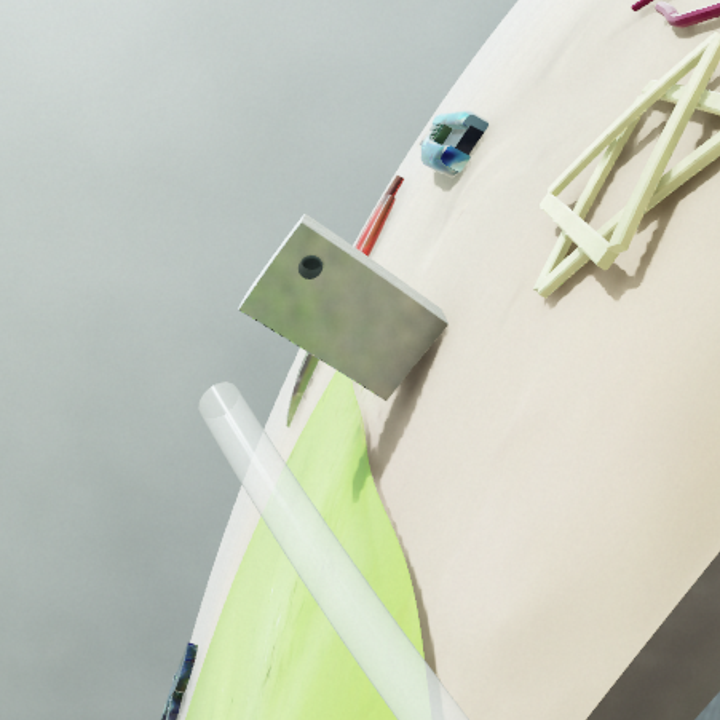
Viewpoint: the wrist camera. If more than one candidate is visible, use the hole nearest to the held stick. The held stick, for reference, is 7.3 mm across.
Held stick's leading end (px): (218, 400)
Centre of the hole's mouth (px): (310, 267)
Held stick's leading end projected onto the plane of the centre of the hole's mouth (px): (277, 259)

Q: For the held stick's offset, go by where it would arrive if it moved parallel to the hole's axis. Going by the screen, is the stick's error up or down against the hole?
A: The error is up on the screen.

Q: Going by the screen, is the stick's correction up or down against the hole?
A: The correction is down on the screen.

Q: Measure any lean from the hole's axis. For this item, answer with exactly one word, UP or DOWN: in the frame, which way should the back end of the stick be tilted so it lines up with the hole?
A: UP

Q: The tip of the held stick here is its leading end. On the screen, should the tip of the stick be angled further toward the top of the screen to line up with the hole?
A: No
